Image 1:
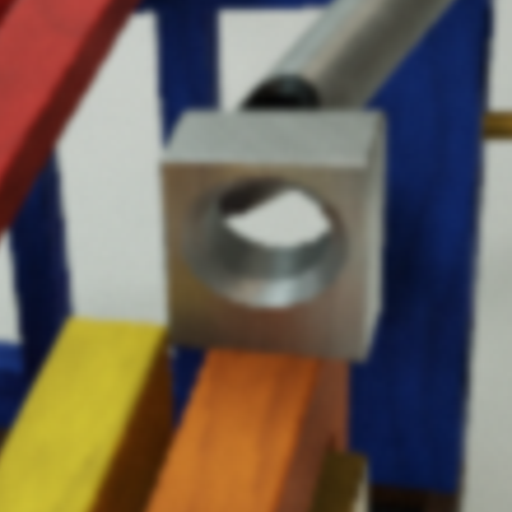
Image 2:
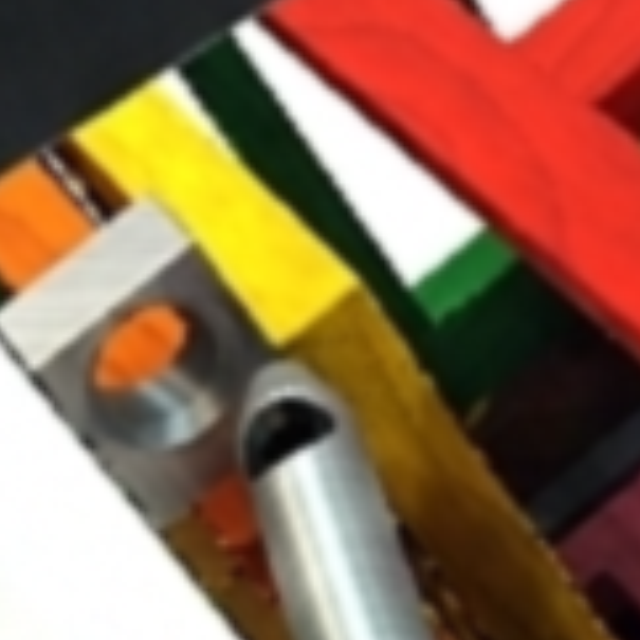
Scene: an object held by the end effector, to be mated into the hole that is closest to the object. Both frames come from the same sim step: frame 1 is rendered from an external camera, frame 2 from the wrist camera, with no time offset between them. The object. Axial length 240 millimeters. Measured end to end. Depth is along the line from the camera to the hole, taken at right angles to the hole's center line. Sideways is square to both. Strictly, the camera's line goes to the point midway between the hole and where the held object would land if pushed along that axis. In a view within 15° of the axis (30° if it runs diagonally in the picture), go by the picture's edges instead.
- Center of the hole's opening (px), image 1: (280, 191)
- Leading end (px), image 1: (222, 196)
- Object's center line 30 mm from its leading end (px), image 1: (375, 20)
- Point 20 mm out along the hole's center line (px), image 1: (325, 74)
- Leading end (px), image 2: (281, 388)
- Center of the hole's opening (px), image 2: (165, 372)
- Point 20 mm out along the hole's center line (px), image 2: (287, 512)
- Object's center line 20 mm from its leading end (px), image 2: (338, 562)
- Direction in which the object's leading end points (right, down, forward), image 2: [-0.23, -0.50, 0.83]
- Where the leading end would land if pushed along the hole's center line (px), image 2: (252, 357)
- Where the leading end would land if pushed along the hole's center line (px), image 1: (209, 226)

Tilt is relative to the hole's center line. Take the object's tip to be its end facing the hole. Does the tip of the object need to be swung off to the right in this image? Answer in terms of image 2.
No.

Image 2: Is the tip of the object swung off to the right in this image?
Yes.

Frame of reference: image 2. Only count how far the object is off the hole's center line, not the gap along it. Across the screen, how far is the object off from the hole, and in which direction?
5.0 mm to the right

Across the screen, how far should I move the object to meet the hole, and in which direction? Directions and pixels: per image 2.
5.0 mm to the left

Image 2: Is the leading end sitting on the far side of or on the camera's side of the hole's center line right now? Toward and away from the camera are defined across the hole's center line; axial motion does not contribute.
Far side
